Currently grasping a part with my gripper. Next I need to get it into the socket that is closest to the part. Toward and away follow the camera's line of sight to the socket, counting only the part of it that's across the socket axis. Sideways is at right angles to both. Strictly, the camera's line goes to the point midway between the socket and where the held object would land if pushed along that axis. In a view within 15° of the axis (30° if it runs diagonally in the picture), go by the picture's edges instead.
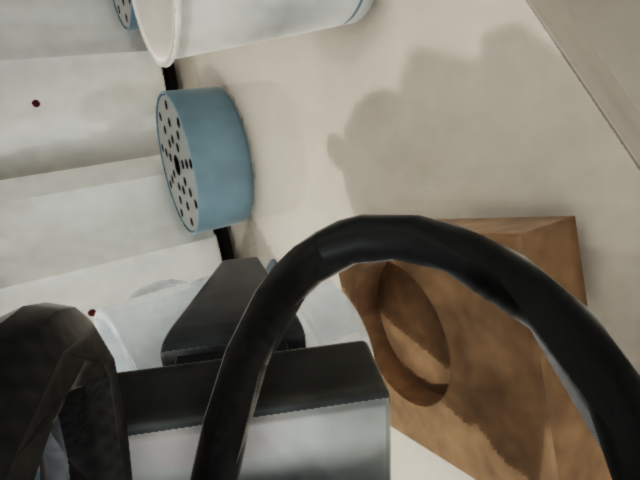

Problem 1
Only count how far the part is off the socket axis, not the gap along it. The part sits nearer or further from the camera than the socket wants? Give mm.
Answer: Nearer, 8 mm.
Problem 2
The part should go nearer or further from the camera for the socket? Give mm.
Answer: Further, 8 mm.
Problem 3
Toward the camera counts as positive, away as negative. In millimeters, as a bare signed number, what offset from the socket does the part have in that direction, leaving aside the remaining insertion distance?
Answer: 8
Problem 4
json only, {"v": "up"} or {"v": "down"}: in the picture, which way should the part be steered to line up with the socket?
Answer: {"v": "down"}
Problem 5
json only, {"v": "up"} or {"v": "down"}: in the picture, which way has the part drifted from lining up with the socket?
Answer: {"v": "up"}
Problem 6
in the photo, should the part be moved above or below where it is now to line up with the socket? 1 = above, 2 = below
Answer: 2
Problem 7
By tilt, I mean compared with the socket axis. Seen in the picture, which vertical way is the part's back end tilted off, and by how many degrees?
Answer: Down, 4°
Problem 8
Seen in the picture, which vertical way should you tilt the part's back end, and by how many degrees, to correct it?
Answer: Up, 4°
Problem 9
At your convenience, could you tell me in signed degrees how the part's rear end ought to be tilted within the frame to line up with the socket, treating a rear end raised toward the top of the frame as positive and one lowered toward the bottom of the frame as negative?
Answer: +4°
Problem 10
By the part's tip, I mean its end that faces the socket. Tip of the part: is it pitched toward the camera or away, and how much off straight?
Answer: Away, 6°
